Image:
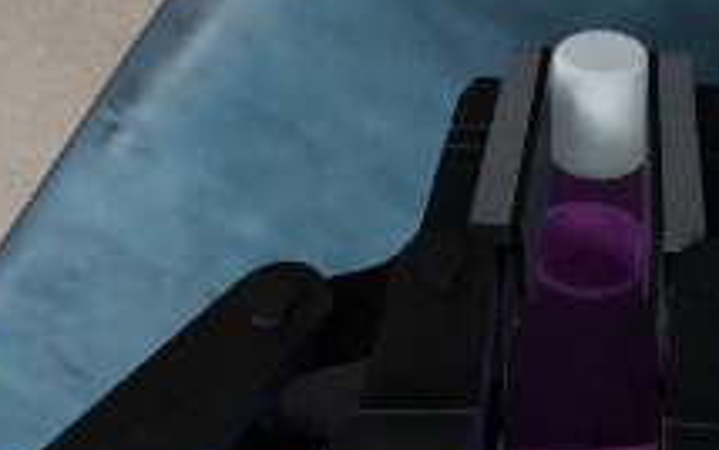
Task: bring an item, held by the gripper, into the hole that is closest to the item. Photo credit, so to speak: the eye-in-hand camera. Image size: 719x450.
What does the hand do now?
Move the item 2.5 mm away from the camera. Then push it straight in.
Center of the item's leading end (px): x=597, y=148
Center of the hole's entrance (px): x=588, y=246
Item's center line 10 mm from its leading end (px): x=600, y=98
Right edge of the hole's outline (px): x=643, y=250
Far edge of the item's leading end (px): x=600, y=119
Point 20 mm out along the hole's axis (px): x=595, y=161
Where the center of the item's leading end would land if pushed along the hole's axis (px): x=589, y=256
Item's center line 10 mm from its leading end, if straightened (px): x=601, y=98
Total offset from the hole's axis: 2.5 mm
